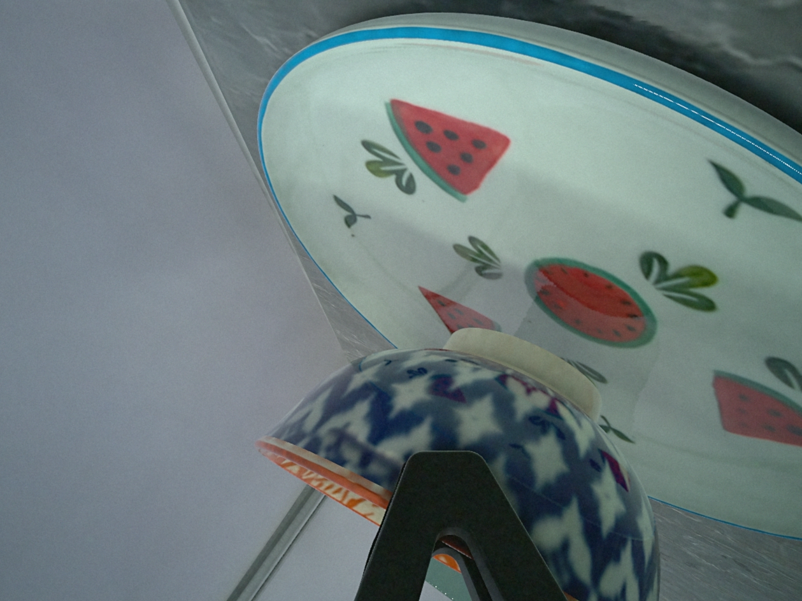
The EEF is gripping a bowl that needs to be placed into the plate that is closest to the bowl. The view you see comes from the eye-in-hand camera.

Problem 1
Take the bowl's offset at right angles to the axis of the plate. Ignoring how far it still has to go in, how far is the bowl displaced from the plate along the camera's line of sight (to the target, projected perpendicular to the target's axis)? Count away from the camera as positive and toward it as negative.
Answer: +8.6 mm
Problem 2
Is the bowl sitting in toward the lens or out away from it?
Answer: out
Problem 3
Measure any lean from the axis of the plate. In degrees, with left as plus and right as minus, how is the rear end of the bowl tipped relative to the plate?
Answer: -6.1°
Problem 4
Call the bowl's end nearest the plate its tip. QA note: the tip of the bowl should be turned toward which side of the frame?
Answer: Right
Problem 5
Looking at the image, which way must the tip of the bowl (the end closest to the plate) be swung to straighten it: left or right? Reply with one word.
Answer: right
